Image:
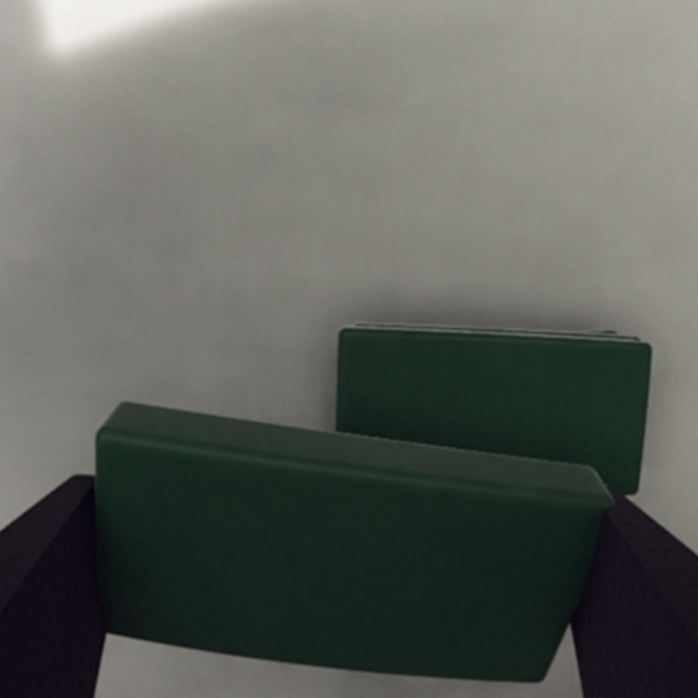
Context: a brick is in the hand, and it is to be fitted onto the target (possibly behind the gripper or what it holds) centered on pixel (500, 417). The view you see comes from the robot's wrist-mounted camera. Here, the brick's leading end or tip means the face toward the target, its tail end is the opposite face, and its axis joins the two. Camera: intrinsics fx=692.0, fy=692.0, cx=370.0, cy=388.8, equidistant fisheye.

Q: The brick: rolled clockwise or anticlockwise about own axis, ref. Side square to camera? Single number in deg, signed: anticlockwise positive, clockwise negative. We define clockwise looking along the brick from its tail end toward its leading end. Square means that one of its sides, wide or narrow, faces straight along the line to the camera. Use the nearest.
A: -9

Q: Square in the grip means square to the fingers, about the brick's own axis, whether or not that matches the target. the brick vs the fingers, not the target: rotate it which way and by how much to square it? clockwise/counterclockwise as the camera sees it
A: counterclockwise, 7°

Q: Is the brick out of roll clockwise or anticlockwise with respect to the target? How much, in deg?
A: Clockwise, 7°

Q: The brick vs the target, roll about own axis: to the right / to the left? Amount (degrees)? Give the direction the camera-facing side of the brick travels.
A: Right, 7°

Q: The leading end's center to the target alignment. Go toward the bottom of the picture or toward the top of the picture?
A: Up

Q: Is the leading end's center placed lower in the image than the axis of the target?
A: Yes

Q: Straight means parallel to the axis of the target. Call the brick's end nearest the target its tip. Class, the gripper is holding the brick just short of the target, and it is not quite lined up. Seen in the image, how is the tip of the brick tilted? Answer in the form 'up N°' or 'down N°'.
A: up 14°
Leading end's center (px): (344, 536)
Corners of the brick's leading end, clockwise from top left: (117, 394), (595, 463), (530, 641), (118, 591)
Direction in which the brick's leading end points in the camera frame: [-0.03, -0.37, 0.93]
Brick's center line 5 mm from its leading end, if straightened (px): (344, 556)
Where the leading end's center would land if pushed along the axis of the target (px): (344, 467)
